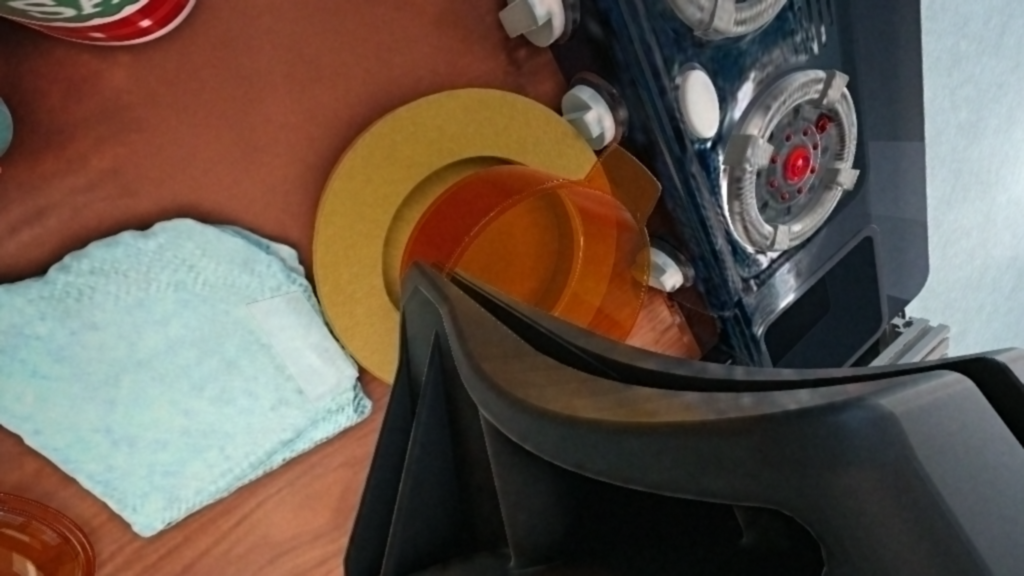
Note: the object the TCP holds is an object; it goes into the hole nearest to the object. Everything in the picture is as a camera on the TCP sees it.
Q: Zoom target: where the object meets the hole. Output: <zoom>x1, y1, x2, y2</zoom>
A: <zoom>280, 100, 670, 490</zoom>
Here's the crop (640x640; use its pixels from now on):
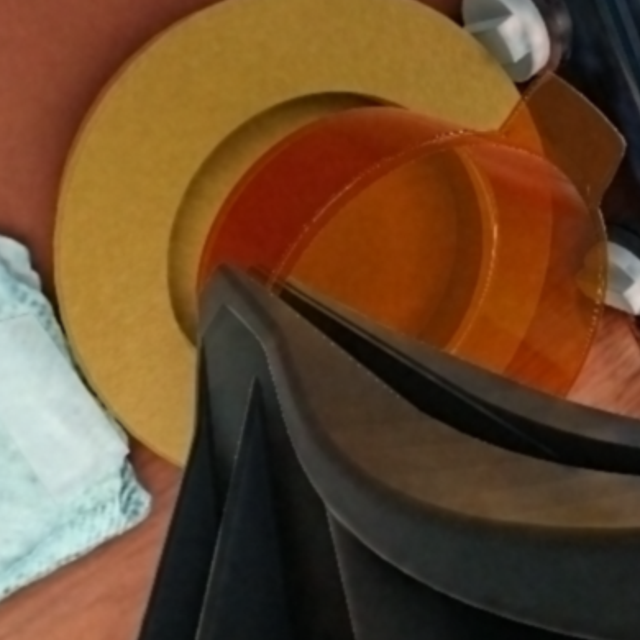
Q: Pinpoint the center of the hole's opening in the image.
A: [339, 265]
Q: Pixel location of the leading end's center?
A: [362, 279]
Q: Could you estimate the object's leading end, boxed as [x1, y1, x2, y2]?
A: [194, 105, 497, 424]
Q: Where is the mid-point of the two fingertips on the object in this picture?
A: [230, 277]
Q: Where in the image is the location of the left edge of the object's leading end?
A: [195, 310]
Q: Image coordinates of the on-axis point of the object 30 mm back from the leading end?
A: [429, 332]
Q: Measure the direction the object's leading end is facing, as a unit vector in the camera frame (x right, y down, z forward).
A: [-0.50, -0.41, 0.77]
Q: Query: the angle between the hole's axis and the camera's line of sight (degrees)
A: 25 degrees
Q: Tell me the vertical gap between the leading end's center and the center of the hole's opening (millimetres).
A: 15.2 mm
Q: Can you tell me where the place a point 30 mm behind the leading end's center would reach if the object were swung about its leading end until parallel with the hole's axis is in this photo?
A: [416, 319]
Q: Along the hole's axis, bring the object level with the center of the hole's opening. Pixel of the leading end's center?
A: [341, 263]
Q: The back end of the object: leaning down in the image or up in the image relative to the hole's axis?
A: Down
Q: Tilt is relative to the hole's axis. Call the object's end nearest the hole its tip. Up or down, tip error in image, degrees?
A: Up 7°
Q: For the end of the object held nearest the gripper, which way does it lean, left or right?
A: right
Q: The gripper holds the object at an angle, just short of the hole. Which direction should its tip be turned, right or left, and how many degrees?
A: Right, 7 degrees
